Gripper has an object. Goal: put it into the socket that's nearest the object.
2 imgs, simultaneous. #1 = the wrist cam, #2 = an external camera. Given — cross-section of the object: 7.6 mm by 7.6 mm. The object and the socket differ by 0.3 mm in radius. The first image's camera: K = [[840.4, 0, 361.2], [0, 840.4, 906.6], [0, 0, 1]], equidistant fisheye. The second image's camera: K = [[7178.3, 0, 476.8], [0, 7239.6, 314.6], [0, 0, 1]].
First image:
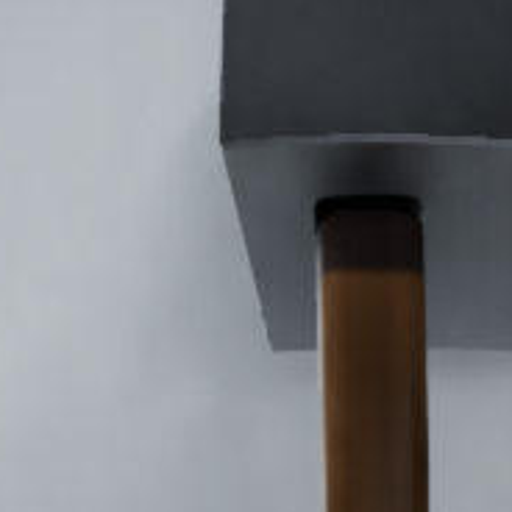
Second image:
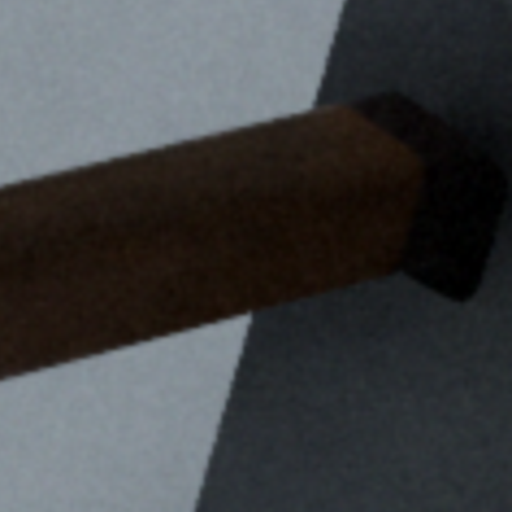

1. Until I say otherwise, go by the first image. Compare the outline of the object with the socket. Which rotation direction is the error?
Clockwise
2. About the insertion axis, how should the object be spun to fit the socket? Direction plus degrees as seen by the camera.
CCW 5°
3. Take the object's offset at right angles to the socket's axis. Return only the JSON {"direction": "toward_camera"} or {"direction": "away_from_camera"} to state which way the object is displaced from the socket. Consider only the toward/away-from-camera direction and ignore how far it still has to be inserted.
{"direction": "toward_camera"}
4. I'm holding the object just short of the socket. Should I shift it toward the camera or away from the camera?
I should shift it away from the camera.
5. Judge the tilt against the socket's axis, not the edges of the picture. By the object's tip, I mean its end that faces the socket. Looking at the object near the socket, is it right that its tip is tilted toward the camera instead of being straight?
Yes
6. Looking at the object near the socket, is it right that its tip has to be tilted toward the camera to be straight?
No
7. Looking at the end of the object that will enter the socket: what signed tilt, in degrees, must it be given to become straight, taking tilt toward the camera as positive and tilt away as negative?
-6°
